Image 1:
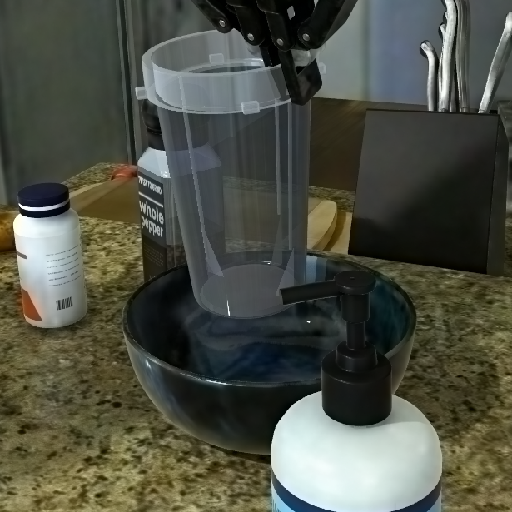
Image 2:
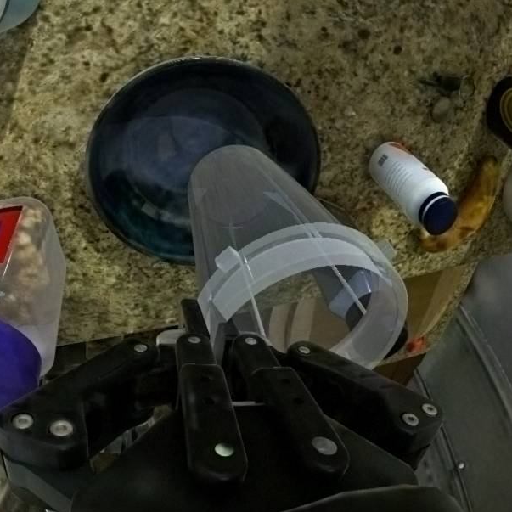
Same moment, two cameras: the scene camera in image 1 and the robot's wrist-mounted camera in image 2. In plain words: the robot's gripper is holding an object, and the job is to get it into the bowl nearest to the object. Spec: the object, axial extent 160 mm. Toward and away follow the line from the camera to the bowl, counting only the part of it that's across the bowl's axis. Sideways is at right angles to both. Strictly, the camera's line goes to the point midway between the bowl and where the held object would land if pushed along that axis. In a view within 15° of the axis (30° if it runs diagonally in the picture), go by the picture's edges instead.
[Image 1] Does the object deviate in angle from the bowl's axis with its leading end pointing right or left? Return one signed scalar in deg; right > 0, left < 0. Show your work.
Leading end at (249, 290)
50 mm back along its center line: (243, 220)
If it were straight, that would be at (246, 218)
The difference has a component of 3.2 px left
At about 1.6 px/mm, that's 3.2 / 1.6 = 2.0 mm
Its rear end leans asin(2.0 / 50) = 2° that way, so its leading end points right
=> 2
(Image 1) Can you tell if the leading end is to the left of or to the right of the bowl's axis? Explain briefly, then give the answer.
Leading end at (249, 290), bowl at (266, 308)
Gap along the axis ≈ 3.8 mm
Pushed straight in, it lands at (249, 295)
Its miss has a component of 16.1 px left
Scale that way ≈ 1.57 px/mm
Offset = 16.1 / 1.57 = 10.3 mm
=> Left
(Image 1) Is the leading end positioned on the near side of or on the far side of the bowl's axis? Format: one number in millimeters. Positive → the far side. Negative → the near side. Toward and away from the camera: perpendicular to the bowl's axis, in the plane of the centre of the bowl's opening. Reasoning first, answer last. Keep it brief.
Image 1: leading end at (249, 290), bowl at (266, 308)
Image 2: leading end at (233, 188), bowl at (209, 176)
Let g be the gap along the axis, d the offset away from image 1's camera, and s the offset to the right in image 1
s ≈ -10.2 mm
In image 1 it looks 11.5 mm out along the axis: 0.89 g + 0.45 d = 11.5
In image 2 it looks 15.1 mm out along the axis: 0.5 g + 0.84 d + 0.2 s = 15.1
Solving: g = 3.7 mm, d = 18.2 mm
=> 18.2
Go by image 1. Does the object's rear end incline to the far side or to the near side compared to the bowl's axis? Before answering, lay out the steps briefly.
If it were straight, the object would be seen about 64° from end-on
It's seen about 60° from end-on
Its rear end leans 64 - 60 = 4° to the near side, so its leading end points to the far side
=> Near side
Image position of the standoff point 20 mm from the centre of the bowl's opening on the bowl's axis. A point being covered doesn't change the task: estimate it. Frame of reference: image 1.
(265, 279)
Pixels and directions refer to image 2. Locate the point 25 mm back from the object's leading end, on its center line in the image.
(241, 202)
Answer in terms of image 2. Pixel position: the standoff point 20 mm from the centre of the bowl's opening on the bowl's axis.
(214, 189)
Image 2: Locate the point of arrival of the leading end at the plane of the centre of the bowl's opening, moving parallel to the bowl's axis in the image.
(232, 185)
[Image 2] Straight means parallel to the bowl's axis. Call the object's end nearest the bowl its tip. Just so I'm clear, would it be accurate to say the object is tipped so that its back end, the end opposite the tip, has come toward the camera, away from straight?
Yes
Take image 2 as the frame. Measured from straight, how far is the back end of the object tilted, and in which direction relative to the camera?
5°, toward the camera
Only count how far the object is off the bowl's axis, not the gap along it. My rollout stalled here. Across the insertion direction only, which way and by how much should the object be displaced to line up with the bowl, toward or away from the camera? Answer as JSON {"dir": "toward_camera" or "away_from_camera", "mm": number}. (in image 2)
{"dir": "toward_camera", "mm": 15.9}
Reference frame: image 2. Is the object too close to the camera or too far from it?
Too far
